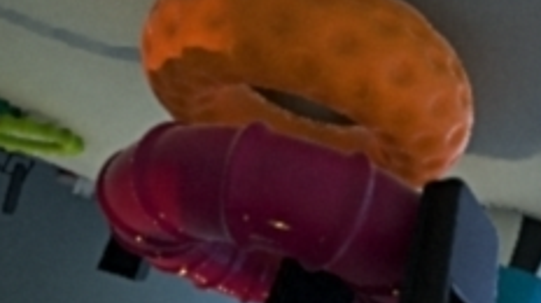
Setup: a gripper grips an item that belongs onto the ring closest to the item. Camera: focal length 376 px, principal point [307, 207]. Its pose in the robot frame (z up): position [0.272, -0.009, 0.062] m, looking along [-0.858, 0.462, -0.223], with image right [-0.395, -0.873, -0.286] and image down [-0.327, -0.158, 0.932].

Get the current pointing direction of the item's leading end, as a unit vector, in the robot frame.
[-0.17, 0.11, -0.98]
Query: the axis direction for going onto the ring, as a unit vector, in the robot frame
[0.00, 0.00, -1.00]
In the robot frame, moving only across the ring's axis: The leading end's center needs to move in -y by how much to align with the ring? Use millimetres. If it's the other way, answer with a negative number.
-1.0
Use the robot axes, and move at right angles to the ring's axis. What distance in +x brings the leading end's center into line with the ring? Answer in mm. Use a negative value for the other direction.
10.3
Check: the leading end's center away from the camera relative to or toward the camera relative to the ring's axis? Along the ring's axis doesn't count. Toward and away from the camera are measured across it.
Away
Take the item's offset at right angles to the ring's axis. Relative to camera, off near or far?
Far
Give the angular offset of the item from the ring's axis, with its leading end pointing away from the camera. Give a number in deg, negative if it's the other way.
12
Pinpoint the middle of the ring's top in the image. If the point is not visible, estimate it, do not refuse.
[291, 149]
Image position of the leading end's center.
[294, 210]
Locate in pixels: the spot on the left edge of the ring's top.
[158, 105]
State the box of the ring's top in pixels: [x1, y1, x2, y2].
[156, 60, 430, 199]
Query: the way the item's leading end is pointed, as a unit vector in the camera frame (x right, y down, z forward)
[0.25, -0.87, 0.42]
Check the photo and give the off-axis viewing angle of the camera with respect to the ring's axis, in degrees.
69
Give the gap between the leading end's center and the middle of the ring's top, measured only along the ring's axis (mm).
14.6
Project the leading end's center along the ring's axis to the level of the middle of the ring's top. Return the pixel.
[309, 165]
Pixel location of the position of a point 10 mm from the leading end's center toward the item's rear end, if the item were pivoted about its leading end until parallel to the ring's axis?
[284, 243]
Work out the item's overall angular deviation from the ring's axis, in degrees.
12
